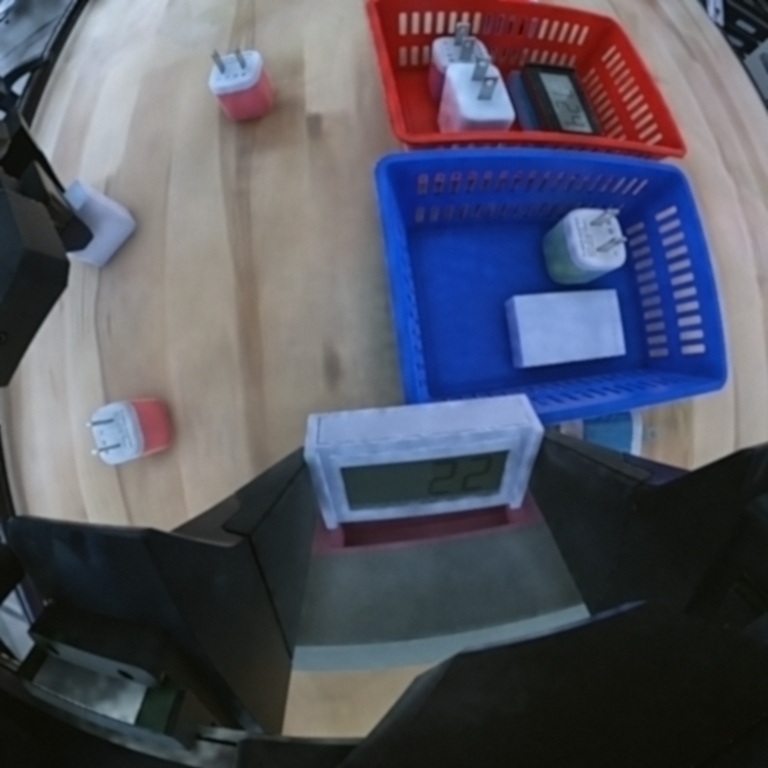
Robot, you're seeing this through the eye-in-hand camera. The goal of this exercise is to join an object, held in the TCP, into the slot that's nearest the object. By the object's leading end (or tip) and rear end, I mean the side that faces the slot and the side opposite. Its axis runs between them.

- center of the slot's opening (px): (426, 513)
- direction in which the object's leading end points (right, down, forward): [0.06, 0.79, 0.60]
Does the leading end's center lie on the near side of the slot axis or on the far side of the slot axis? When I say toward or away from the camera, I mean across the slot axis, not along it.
near side
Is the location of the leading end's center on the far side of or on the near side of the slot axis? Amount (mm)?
2.9 mm to the near side
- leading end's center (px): (423, 501)
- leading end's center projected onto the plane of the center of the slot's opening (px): (424, 520)
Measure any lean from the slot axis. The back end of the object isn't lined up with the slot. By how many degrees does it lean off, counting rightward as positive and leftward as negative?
+4°
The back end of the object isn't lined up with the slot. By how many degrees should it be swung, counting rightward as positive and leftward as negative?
-4°
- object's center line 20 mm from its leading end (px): (423, 458)
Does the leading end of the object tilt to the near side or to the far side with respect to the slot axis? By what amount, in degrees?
5° to the far side
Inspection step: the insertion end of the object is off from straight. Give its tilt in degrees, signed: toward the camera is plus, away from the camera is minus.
-5°
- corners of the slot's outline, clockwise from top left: (332, 502), (510, 477), (527, 520), (330, 548)
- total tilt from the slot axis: 6°
